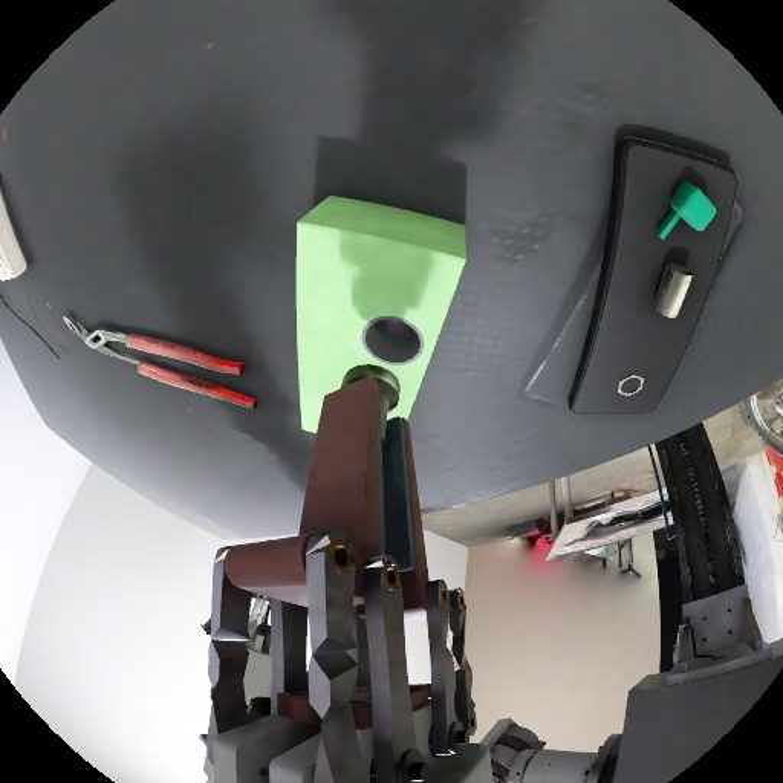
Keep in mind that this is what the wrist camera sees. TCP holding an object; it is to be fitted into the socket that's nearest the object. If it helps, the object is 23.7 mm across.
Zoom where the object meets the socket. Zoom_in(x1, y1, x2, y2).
zoom_in(270, 280, 430, 440)
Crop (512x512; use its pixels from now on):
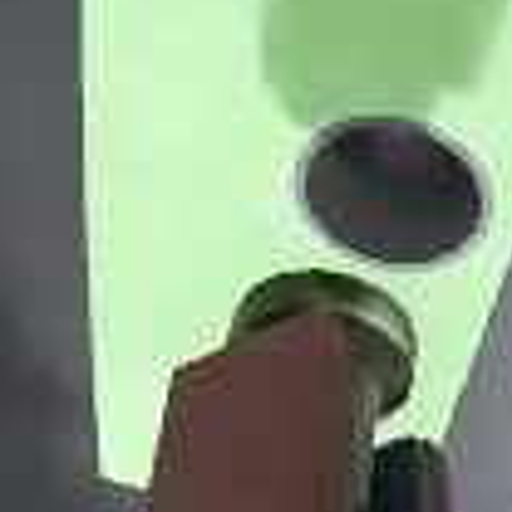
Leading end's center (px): (323, 336)
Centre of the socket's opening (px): (392, 198)
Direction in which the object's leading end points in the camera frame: [0.08, -0.74, 0.67]
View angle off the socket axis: 41 degrees
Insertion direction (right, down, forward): [0.17, -0.74, 0.65]
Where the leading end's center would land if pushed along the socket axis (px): (364, 199)

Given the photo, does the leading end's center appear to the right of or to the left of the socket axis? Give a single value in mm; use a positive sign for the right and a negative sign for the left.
-3.7

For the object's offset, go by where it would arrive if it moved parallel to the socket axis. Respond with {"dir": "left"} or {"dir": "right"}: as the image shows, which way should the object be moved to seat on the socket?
{"dir": "right"}

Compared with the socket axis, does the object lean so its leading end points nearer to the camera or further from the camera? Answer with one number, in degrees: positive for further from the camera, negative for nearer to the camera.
2
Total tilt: 5 degrees
